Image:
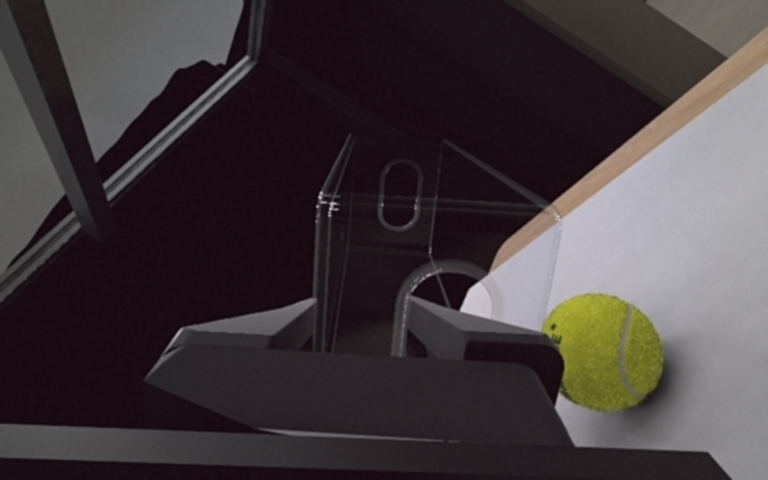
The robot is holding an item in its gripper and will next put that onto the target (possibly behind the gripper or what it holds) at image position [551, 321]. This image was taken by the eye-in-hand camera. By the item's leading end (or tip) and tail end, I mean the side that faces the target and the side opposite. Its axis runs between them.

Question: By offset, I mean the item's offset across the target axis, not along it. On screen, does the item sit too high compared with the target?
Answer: Yes
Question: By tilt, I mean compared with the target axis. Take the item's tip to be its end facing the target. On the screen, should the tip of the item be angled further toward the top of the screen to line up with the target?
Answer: No
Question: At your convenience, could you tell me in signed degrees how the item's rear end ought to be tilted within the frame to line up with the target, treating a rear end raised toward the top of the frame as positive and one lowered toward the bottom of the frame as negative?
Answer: +28°
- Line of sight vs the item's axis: 78 degrees
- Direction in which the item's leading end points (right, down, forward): [1.00, 0.07, 0.05]
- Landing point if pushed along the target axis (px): (562, 304)
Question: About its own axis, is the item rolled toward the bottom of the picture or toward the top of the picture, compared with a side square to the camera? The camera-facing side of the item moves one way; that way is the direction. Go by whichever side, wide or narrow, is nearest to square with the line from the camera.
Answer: Down
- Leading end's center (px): (465, 243)
